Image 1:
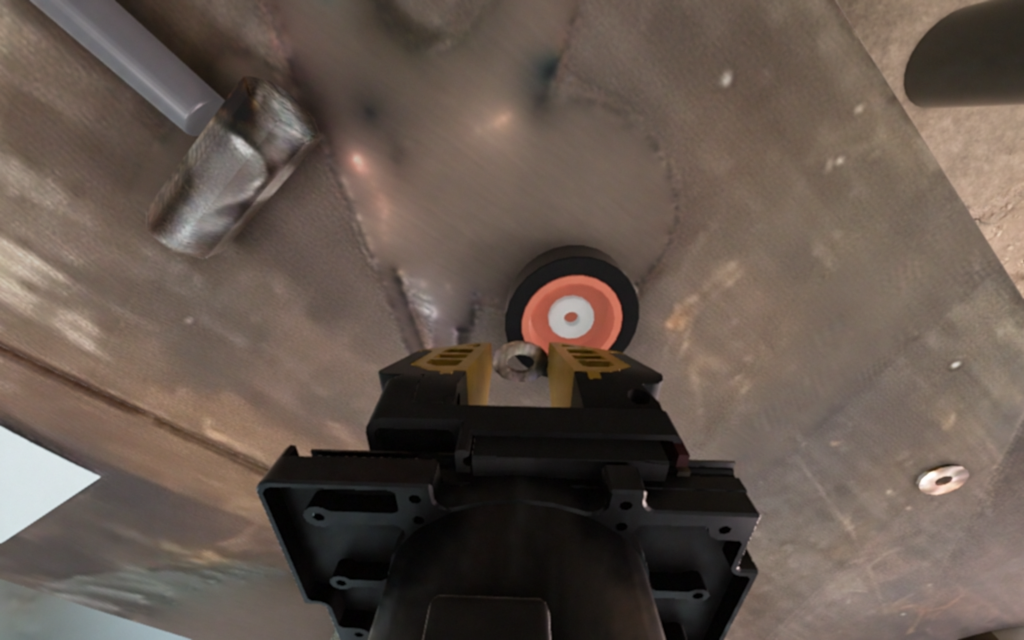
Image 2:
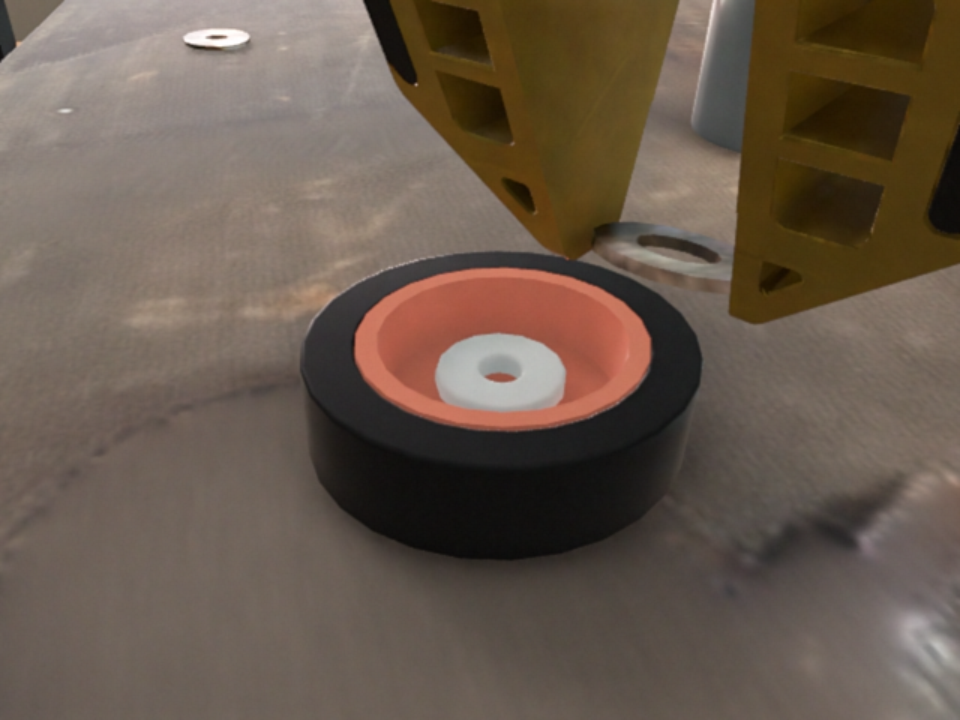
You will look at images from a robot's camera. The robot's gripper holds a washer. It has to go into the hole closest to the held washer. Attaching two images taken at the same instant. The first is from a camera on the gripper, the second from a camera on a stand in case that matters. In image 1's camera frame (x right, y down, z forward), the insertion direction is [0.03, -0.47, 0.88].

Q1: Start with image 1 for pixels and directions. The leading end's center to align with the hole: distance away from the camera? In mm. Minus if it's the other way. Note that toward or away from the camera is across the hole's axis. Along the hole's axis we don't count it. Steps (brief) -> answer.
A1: Image 1: leading end at (520, 360), hole at (571, 324)
Image 2: leading end at (674, 261), hole at (503, 335)
Let g be the gap along the axis, d the offset away from image 1's camera, and s the offset to the right in image 1
s ≈ -26.6 mm
In image 1 it looks 11.2 mm out along the axis: 0.5 g + 0.86 d + 0.12 s = 11.2
In image 2 it looks 13.0 mm out along the axis: 0.84 g + 0.48 d + 0.26 s = 13.0
Solving: g = 21.2 mm, d = 4.4 mm
=> -4.4
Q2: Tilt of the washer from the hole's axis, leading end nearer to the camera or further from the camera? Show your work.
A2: If it were straight, the washer would be seen about 35° from end-on
It's seen about 47° from end-on
Its back end leans 47 - 35 = 12° further from the camera, so its leading end points nearer to the camera
=> nearer
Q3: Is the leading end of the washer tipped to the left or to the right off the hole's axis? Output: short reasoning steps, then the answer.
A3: Leading end at (520, 360)
10 mm back along its center line: (520, 377)
If it were straight, that would be at (520, 373)
The difference has a component of 0.6 px to the left
At about 2.22 px/mm, that's 0.6 / 2.22 = 0.3 mm
Its back end leans asin(0.3 / 10) = 2° that way, so its leading end points to the right
=> right
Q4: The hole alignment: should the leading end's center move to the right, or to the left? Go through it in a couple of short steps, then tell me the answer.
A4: Leading end at (520, 360), hole at (571, 324)
Gap along the axis ≈ 21.2 mm
Pushed straight in, it lands at (521, 337)
Its miss has a component of 51.8 px to the left
Scale that way ≈ 1.95 px/mm
Offset = 51.8 / 1.95 = 26.6 mm
=> right
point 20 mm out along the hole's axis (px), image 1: (576, 345)
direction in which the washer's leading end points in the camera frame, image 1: [0.03, -0.65, 0.76]
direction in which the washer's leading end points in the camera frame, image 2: [-0.17, 0.89, 0.42]
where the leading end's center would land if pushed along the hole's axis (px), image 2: (652, 373)
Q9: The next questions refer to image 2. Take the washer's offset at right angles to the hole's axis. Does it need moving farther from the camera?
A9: Yes.
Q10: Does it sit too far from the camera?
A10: No.
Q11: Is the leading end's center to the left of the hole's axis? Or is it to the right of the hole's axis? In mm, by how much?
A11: right, 26.4 mm
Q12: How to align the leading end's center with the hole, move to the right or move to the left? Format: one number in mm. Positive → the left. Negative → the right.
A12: +26.4
